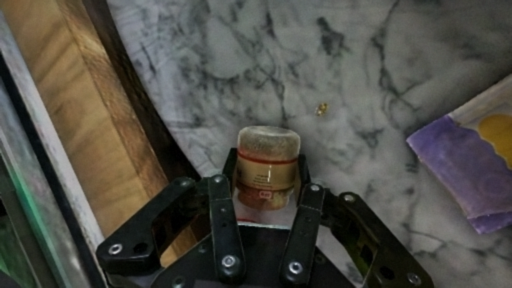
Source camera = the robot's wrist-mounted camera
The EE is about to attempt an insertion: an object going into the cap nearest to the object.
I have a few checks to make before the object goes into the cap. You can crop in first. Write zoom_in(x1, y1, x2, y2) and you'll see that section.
zoom_in(180, 68, 400, 288)
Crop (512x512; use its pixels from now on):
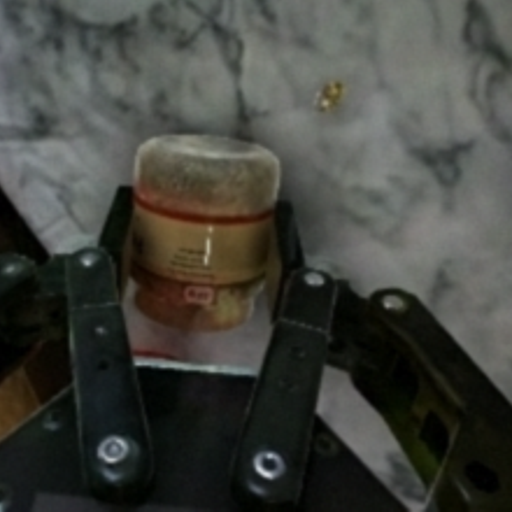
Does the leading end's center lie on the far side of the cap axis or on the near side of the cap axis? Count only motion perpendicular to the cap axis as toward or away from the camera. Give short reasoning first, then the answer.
Leading end at x=193, y=301, cap at x=143, y=380
Gap along the axis ≈ 32.9 mm
Pushed straight in, it lands at x=182, y=390
Its miss has a component of 5.0 px to the near side
Scale that way ≈ 1.61 px/mm
Offset = 5.0 / 1.61 = 3.1 mm
So: near side
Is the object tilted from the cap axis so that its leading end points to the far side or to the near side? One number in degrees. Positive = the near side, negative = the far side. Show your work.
If it were straight, the object would be seen about 67° from end-on
It's seen about 63° from end-on
Its back end leans 67 - 63 = 4° to the near side, so its leading end points to the far side
So: -4
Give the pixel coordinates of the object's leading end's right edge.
x=252, y=307
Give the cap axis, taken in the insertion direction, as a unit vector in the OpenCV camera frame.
[-0.10, 0.98, 0.19]
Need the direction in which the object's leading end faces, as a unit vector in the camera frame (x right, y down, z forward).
[-0.09, 0.96, 0.25]
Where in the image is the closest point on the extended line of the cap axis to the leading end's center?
x=152, y=293
